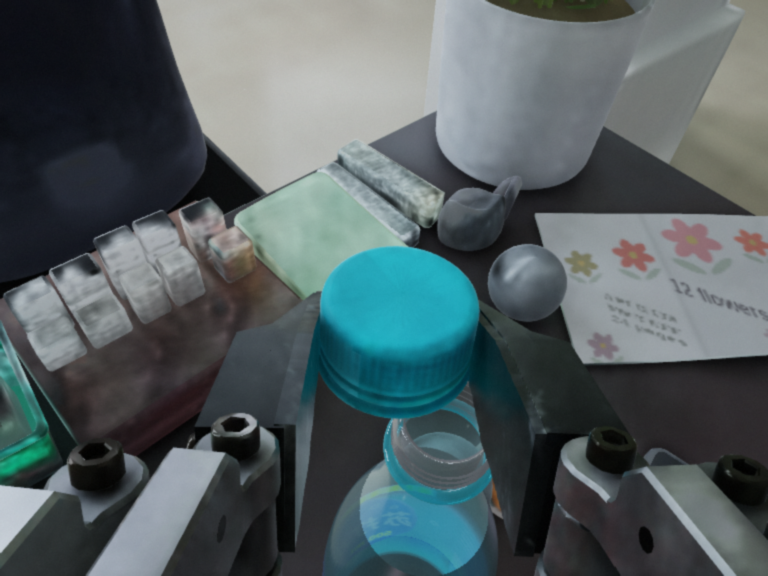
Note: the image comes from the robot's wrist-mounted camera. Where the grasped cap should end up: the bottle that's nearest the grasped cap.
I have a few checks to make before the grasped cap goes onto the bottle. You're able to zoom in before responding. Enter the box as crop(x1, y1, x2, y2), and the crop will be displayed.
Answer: crop(230, 190, 570, 530)
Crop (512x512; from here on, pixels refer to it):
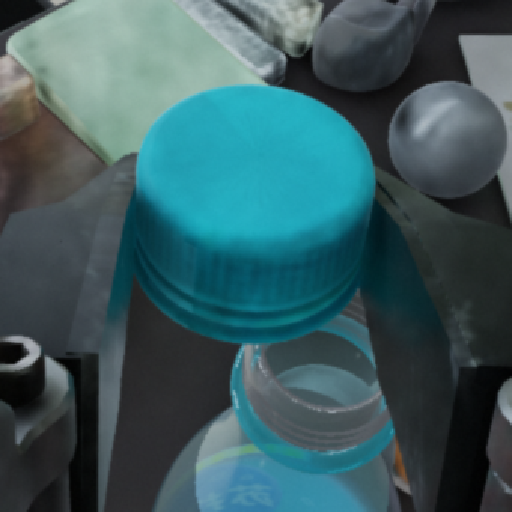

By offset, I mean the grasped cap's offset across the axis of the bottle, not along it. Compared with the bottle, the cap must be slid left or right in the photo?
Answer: Right

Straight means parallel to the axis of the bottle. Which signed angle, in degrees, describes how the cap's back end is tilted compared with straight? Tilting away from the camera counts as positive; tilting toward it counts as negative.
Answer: +6°

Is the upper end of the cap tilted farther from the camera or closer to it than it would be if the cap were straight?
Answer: farther

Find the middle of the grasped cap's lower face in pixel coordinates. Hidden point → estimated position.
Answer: (247, 245)

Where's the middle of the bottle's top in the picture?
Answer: (328, 344)

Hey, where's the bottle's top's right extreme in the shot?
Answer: (406, 360)

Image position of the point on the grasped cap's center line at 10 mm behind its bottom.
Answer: (253, 196)

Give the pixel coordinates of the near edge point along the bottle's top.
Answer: (317, 416)

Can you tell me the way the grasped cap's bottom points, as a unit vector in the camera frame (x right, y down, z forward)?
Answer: [-0.06, 0.71, 0.70]

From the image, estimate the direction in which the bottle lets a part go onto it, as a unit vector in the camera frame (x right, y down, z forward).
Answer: [-0.05, 0.64, 0.77]

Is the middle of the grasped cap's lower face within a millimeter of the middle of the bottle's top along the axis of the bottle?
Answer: No

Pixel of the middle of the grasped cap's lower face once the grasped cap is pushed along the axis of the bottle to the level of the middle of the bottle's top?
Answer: (237, 334)

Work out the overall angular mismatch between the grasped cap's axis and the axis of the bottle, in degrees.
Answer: 6
